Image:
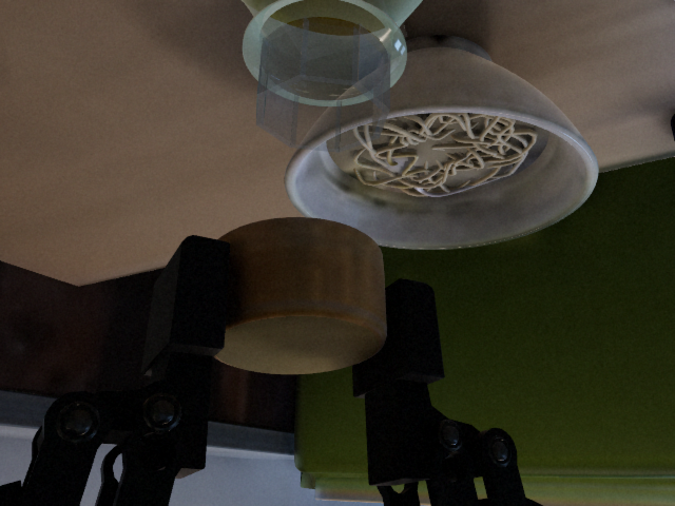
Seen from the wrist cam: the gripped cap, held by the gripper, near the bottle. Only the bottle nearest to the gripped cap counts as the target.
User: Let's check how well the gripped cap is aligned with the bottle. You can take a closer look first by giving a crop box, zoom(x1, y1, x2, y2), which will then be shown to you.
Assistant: zoom(160, 0, 540, 380)
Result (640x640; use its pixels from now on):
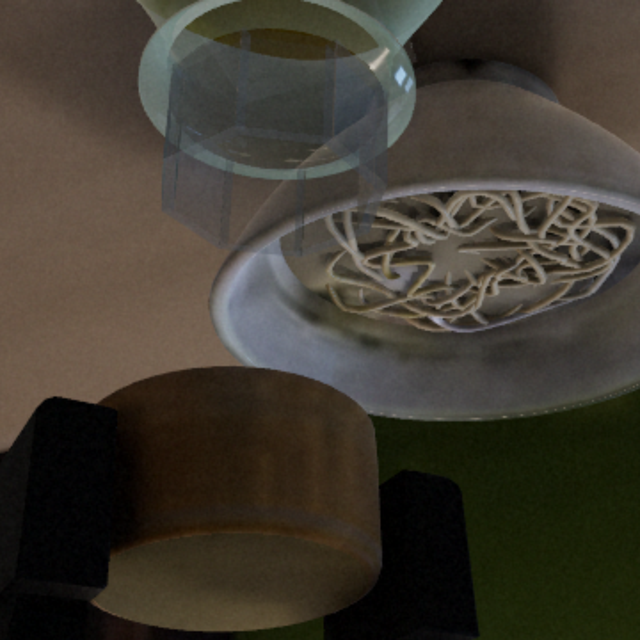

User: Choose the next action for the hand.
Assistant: Swing the gripped cap's rear end 5° to the left and 8° further from the camera, pivoting on its leading end. Move the gripped cap 3 mm to the right and 5 mm nearer to the camera. Then guide it straight on.
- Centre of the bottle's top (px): (270, 198)
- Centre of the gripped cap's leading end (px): (226, 442)
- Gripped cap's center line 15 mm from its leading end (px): (228, 575)
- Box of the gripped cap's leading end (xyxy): [75, 363, 374, 504]
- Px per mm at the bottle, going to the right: 9.0
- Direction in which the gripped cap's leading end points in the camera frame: [-0.05, -0.88, 0.48]
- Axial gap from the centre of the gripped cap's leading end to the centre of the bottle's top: 27 mm
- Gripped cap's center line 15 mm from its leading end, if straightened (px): (216, 581)
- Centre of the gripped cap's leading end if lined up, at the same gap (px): (256, 427)
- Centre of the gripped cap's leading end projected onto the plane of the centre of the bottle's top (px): (242, 221)
